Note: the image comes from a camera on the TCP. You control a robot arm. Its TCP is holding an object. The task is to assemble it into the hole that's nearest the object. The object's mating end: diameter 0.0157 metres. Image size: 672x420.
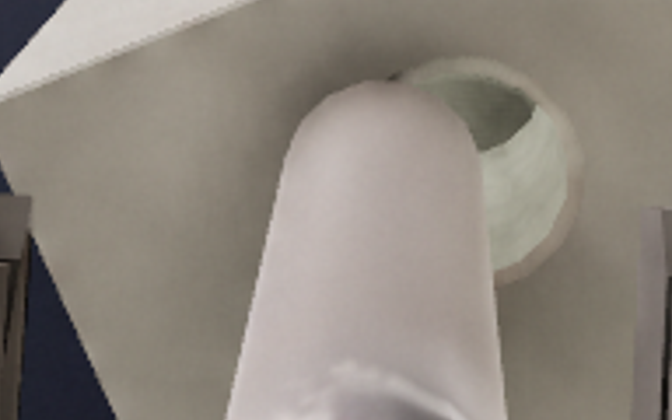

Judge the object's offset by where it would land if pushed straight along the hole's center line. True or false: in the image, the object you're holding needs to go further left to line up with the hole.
False

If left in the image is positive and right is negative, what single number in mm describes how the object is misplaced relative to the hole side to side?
+6.3 mm

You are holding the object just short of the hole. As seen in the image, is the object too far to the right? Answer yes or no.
No
